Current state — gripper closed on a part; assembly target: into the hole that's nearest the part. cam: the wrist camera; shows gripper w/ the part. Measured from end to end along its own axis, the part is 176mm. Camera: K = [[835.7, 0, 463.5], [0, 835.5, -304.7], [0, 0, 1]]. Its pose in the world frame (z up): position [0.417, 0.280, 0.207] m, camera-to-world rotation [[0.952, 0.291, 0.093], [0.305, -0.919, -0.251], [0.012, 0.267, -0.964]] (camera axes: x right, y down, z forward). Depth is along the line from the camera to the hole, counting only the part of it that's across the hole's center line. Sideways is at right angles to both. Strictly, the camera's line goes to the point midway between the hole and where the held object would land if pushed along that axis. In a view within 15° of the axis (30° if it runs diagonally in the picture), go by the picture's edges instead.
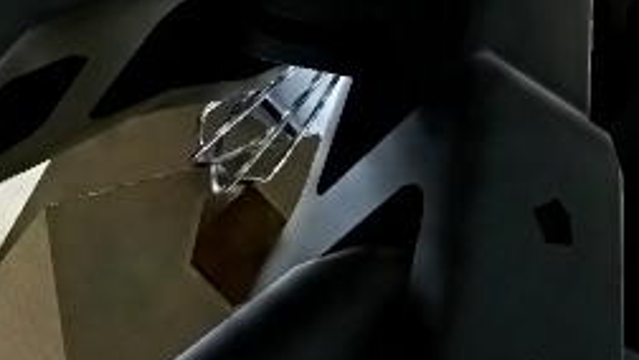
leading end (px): [212, 167]
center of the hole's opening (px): [243, 242]
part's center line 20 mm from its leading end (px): [259, 121]
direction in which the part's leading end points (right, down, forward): [-0.58, 0.69, 0.44]
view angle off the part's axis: 32.5°
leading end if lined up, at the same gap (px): [254, 231]
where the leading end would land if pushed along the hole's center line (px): [202, 178]

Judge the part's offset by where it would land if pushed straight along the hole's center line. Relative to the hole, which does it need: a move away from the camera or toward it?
toward

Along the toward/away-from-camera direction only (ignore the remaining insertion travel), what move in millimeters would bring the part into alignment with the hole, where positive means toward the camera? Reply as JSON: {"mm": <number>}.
{"mm": 1.4}

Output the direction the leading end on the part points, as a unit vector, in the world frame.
[-0.31, -0.92, -0.25]

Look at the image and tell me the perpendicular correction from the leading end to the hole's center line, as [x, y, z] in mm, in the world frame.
[11.6, -5.3, 7.1]

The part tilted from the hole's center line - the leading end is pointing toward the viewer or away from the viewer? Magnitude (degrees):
away, 1.0°

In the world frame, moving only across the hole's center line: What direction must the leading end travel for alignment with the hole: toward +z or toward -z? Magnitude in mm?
+z, 7.1 mm
